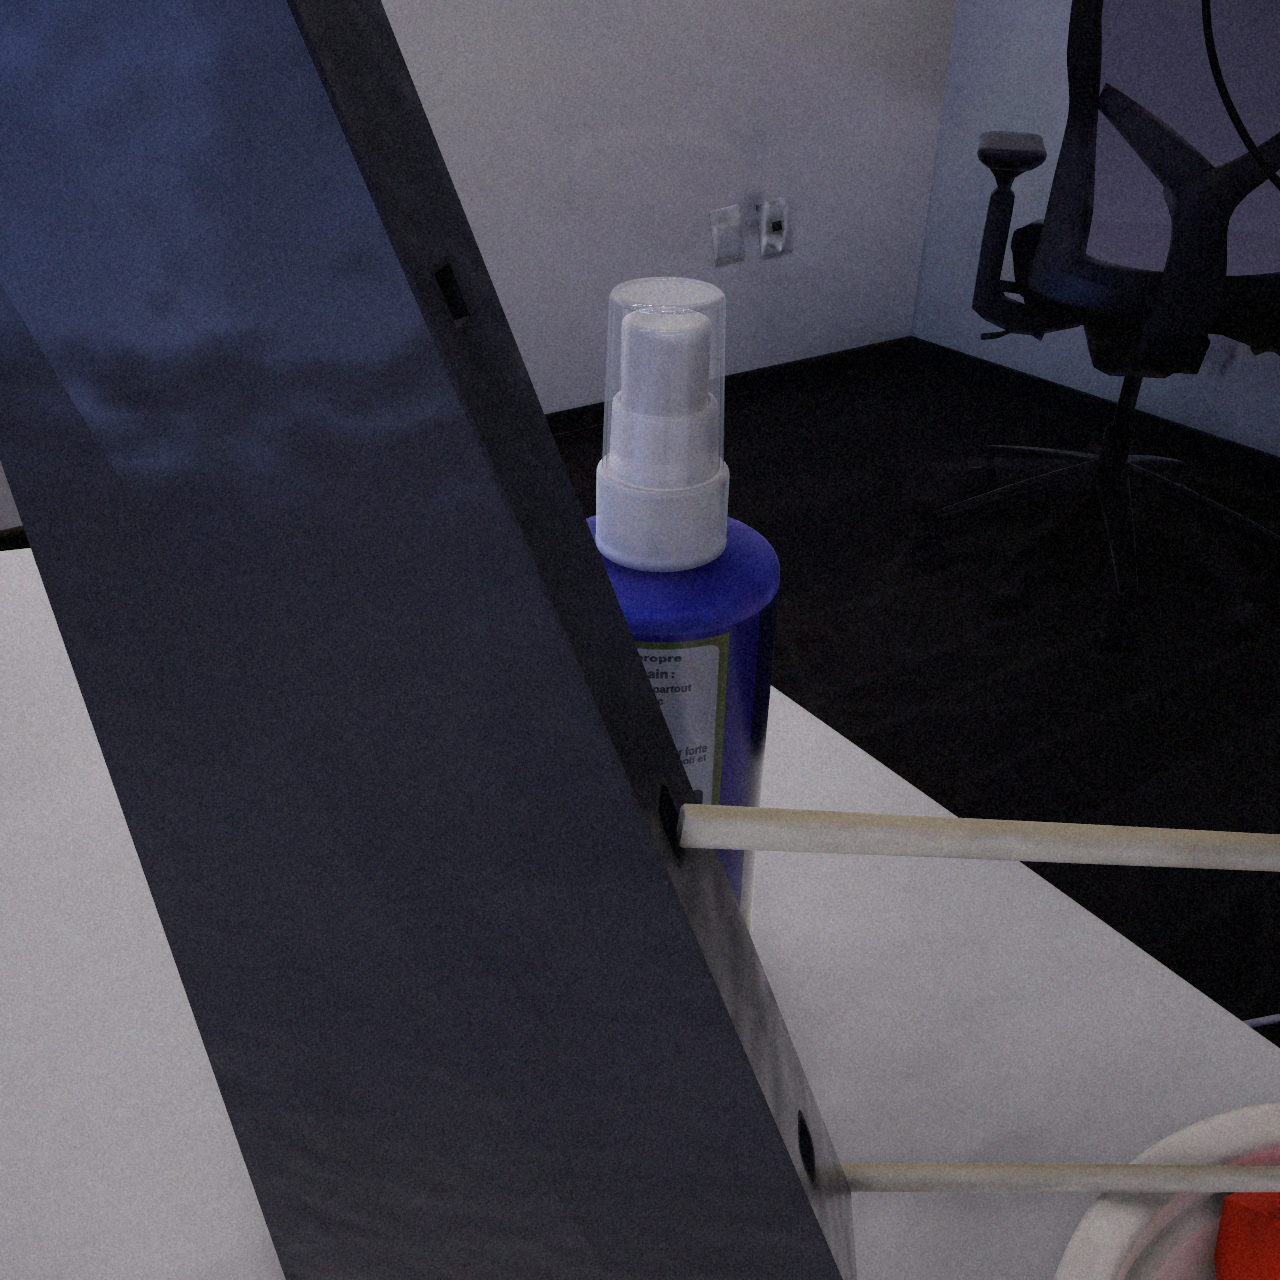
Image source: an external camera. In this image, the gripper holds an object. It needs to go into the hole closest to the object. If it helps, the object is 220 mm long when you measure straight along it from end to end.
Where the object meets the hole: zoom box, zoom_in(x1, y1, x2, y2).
zoom_in(580, 680, 830, 930)
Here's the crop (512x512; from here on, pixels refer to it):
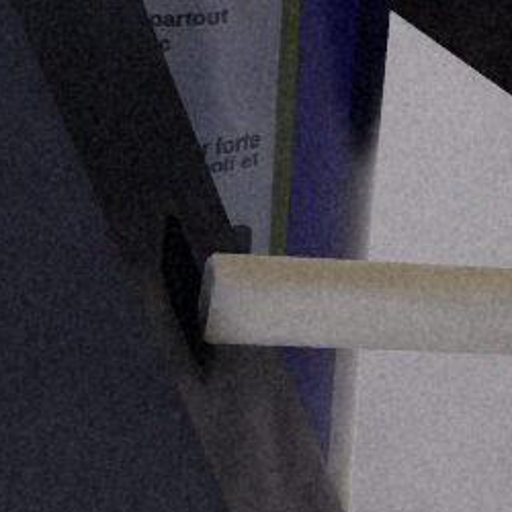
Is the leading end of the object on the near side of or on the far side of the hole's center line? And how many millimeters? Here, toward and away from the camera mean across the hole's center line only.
2.7 mm to the near side
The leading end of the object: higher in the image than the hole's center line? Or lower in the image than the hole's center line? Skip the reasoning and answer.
Lower
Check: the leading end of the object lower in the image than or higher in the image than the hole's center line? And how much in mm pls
0.8 mm lower
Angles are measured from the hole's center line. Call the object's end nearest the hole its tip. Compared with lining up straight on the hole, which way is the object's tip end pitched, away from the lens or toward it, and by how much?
Toward the lens, 26°
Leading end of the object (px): (205, 297)
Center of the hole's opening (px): (186, 288)
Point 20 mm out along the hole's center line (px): (487, 228)
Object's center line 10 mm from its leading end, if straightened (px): (356, 267)
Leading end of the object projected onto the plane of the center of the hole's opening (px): (177, 303)
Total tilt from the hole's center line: 29°
